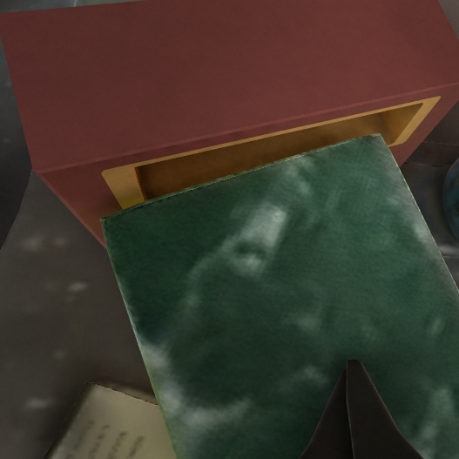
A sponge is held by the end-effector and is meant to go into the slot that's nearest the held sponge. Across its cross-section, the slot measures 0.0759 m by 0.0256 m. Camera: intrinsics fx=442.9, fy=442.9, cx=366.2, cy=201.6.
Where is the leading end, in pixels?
(253, 181)
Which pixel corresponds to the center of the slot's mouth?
(290, 153)
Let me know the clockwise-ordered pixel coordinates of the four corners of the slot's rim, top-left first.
(128, 168), (425, 101), (393, 143), (146, 208)
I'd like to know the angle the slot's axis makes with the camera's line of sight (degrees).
68°
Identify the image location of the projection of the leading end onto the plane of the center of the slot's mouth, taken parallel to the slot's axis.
(251, 176)
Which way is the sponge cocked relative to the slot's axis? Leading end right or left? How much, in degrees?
left, 2°
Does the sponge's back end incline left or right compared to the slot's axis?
right
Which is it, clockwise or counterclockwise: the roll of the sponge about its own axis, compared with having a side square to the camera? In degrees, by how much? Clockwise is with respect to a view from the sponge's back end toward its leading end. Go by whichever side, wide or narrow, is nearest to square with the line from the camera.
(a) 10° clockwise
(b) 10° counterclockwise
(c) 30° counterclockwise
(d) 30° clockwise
a
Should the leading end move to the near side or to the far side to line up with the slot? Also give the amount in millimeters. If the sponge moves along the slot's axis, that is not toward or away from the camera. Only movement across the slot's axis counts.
near side, 6.3 mm
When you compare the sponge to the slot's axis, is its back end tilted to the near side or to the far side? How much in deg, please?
far side, 2°
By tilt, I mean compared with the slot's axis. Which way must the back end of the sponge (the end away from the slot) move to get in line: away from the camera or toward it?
Toward it
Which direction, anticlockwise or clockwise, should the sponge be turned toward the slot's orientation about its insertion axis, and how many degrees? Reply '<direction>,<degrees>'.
clockwise,2
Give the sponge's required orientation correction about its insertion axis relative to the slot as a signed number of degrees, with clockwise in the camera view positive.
2°
